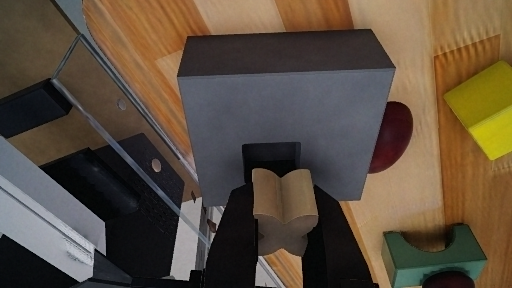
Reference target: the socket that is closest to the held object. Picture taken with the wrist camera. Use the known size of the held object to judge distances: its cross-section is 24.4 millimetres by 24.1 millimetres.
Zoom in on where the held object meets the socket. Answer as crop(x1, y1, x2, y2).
crop(190, 120, 350, 280)
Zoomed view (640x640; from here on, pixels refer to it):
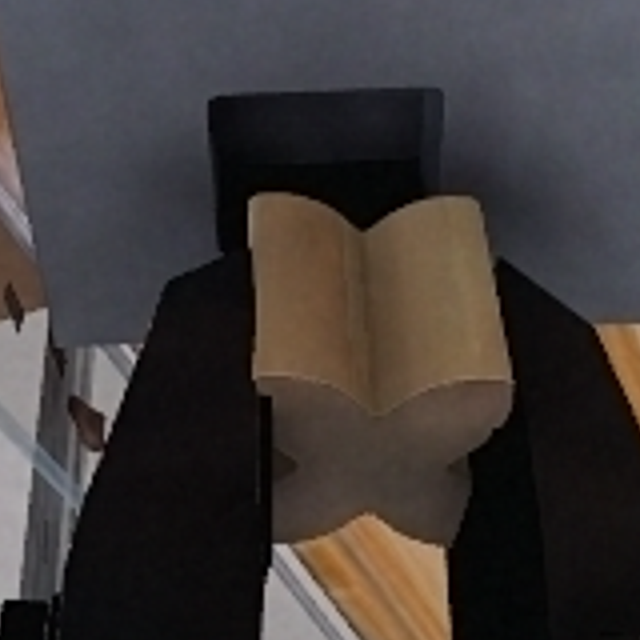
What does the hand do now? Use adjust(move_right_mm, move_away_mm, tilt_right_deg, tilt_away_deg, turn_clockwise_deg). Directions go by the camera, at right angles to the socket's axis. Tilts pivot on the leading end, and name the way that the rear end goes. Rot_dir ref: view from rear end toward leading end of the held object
adjust(-2.5, -2.4, 1, 6, -3)
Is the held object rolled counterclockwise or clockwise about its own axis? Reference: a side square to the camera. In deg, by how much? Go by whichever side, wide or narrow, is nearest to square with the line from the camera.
Clockwise, 7°
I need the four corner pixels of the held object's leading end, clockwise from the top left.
(248, 190), (482, 194), (457, 358), (245, 355)
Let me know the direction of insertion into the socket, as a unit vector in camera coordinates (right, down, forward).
[-0.03, -0.67, 0.74]
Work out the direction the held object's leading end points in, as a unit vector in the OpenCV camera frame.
[0.00, -0.59, 0.81]
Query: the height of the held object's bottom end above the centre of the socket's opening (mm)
14 mm
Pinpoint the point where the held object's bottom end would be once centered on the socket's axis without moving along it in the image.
(333, 266)
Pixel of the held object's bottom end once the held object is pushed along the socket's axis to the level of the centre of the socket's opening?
(349, 188)
